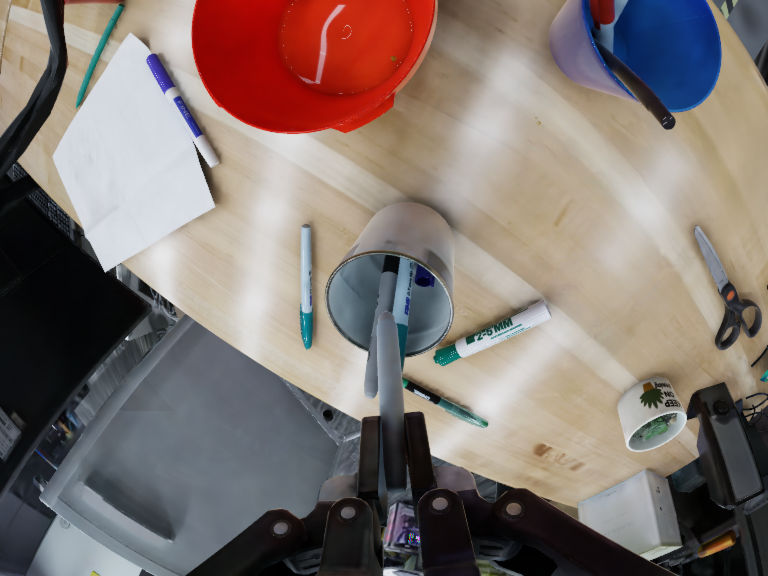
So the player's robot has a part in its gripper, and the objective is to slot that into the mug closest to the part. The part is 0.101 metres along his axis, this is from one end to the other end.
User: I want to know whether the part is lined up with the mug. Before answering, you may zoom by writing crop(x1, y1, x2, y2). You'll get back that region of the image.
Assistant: crop(300, 180, 510, 390)
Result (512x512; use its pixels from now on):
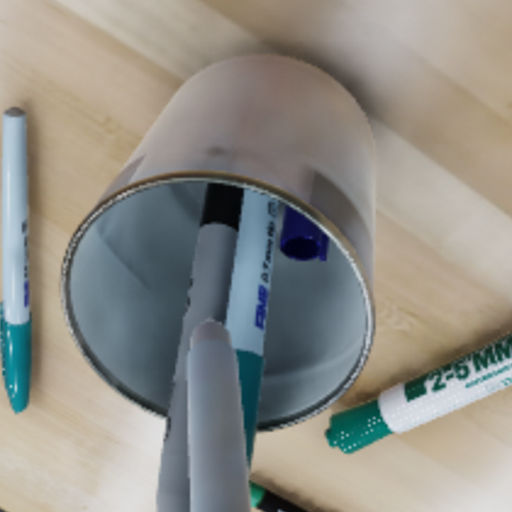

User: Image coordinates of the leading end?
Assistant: (209, 317)

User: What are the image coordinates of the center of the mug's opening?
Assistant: (212, 320)

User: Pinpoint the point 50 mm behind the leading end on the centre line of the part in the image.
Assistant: (219, 484)

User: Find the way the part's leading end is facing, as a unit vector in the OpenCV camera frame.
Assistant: [-0.03, -0.52, 0.85]

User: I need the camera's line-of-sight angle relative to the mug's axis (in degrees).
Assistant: 38 deg

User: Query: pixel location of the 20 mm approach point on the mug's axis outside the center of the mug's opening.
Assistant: (194, 376)

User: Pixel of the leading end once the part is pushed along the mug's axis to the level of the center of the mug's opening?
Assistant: (214, 302)

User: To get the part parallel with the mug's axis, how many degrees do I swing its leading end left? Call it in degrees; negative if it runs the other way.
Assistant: -12

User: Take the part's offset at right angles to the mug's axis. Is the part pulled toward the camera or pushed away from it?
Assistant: pulled

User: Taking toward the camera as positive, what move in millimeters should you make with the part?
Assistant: -5.0 mm

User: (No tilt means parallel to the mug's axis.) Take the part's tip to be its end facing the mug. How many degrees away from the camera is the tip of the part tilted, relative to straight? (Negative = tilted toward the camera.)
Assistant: 5°

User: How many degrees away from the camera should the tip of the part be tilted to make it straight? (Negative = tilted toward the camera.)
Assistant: -5°

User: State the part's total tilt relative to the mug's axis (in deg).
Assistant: 13 deg
